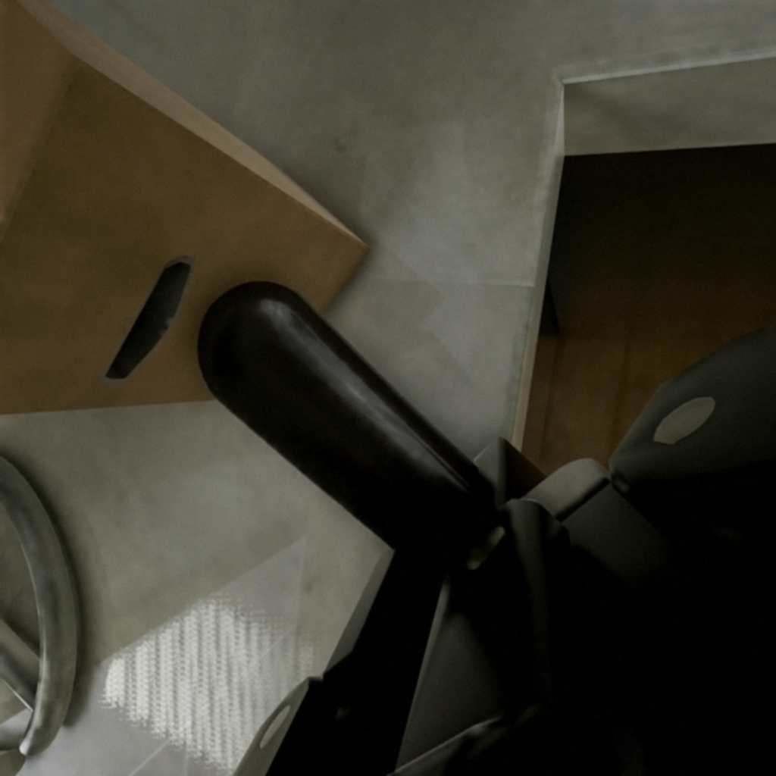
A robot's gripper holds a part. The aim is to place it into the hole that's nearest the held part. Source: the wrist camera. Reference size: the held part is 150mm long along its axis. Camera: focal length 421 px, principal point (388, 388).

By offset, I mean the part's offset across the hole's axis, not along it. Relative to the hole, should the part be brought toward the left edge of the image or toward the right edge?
It should be brought toward the left edge.
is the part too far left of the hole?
no
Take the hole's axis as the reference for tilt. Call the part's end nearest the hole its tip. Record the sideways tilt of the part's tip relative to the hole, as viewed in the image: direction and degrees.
Left, 9°
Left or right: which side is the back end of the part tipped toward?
Right
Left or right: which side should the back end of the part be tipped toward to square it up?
Left
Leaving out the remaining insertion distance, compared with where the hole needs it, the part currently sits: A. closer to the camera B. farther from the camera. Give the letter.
A
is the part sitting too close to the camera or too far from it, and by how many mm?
too close to the camera, 1 mm
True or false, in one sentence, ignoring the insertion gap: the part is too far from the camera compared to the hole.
False, it is not too far from the camera.
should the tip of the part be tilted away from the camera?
yes
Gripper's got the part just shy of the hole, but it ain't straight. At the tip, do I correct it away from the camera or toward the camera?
Away
